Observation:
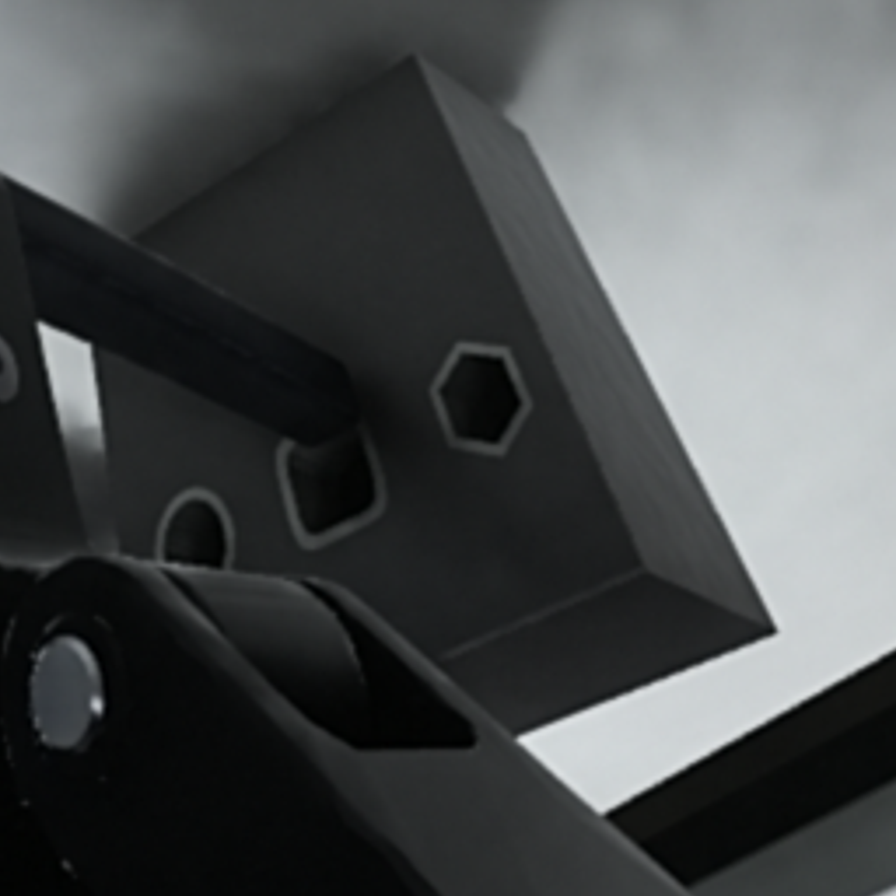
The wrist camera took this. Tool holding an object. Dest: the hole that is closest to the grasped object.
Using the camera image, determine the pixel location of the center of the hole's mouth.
(329, 475)
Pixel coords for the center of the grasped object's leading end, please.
(327, 404)
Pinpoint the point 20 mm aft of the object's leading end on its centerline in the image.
(229, 359)
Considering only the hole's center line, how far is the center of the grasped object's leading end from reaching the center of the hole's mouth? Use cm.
0.1 cm
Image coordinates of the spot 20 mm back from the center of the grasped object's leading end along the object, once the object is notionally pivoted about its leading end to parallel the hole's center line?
(227, 356)
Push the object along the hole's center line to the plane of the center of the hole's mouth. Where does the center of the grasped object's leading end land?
(332, 407)
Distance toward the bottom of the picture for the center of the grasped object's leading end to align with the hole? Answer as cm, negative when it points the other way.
0.7
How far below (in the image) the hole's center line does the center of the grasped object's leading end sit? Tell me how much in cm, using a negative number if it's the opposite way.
-0.7
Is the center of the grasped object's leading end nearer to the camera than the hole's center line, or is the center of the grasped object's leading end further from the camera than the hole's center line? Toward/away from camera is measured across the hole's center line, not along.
Further
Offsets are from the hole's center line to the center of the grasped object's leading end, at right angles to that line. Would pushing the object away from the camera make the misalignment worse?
Yes
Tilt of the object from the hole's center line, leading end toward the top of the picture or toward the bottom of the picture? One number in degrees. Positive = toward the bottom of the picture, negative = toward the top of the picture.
0
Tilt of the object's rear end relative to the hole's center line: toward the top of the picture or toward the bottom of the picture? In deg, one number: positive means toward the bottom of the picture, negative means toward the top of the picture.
0
